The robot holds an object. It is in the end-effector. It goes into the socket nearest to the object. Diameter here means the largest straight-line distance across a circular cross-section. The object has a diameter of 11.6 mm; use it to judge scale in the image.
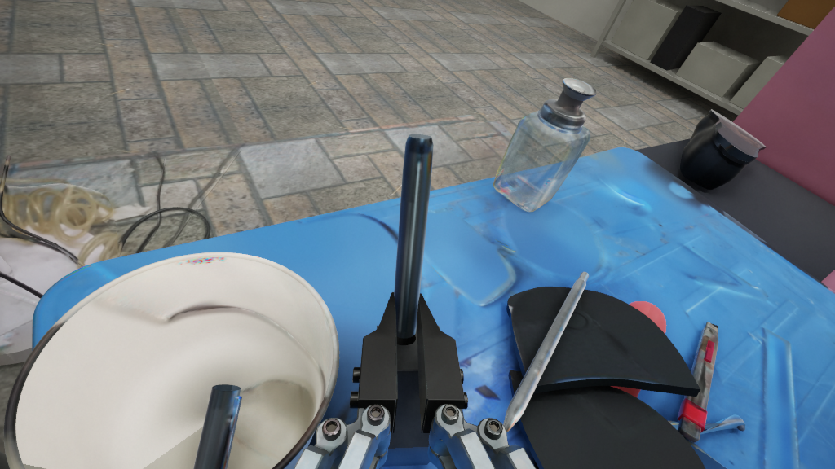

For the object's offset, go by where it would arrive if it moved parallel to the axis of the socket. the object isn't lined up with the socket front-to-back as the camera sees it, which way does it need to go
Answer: back, away from the camera
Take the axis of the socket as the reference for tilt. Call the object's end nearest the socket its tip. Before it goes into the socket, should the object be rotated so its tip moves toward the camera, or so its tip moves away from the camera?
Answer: It should be rotated so its tip moves toward the camera.
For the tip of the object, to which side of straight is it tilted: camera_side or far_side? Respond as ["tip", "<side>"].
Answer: ["tip", "far_side"]
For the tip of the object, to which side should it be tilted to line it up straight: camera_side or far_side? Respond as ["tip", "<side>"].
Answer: ["tip", "camera_side"]
